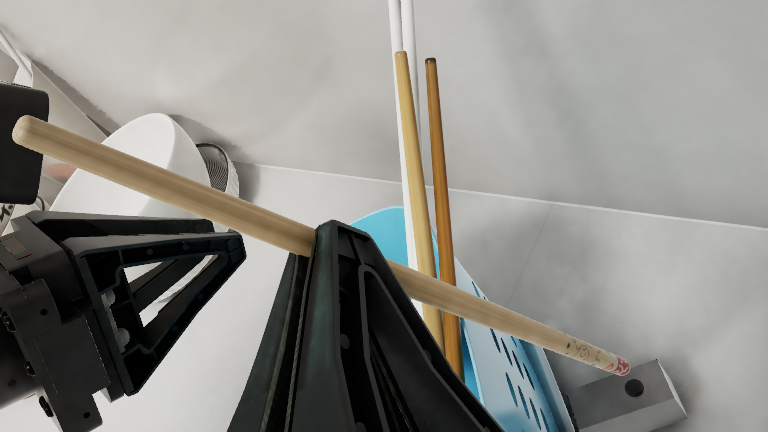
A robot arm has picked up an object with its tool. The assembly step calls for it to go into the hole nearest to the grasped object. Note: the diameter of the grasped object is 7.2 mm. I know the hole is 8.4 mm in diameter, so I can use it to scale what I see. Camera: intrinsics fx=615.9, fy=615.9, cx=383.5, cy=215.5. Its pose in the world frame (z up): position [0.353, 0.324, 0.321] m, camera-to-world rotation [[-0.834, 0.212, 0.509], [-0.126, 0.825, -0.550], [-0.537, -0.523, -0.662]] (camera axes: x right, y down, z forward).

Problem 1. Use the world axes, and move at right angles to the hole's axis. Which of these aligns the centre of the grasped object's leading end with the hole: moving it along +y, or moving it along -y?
-y

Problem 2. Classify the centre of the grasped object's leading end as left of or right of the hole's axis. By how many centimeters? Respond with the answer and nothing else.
Right, 0.25 cm

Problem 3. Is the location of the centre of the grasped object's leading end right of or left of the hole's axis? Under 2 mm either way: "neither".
Right

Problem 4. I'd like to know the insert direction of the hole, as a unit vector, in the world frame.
[0.00, 0.00, -1.00]

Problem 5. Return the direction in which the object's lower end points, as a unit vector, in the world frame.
[-0.09, -0.21, -0.97]

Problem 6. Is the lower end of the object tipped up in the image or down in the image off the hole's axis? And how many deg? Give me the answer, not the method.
Up, 11.3 degrees

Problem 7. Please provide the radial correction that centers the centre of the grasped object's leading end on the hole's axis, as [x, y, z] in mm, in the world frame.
[2.7, -1.5, 0.0]

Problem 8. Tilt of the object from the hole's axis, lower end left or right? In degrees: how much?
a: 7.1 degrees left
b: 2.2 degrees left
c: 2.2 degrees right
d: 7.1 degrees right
d

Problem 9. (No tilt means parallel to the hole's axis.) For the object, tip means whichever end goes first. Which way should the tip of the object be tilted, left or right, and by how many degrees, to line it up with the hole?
Left, 7.1 degrees

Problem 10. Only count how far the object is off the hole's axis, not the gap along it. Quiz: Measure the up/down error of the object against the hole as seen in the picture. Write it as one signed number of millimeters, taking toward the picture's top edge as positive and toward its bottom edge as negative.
-1.9 mm

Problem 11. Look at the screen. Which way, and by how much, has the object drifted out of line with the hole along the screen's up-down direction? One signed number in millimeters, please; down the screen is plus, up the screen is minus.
+1.9 mm

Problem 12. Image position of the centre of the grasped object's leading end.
(622, 367)

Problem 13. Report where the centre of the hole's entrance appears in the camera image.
(634, 388)

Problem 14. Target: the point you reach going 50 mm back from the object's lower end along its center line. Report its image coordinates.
(574, 348)

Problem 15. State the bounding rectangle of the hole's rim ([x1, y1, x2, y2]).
[624, 379, 643, 397]

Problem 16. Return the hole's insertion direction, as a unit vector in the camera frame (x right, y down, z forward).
[0.54, 0.52, 0.66]

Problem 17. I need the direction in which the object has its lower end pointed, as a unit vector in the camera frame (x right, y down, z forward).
[0.63, 0.31, 0.71]

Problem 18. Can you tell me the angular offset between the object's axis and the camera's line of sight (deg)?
20.1 degrees

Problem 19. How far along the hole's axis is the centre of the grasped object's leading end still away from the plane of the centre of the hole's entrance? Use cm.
2.97 cm

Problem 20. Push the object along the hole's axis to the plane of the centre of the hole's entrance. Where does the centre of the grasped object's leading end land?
(640, 390)

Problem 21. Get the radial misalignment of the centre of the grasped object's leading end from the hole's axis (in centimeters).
0.31 cm
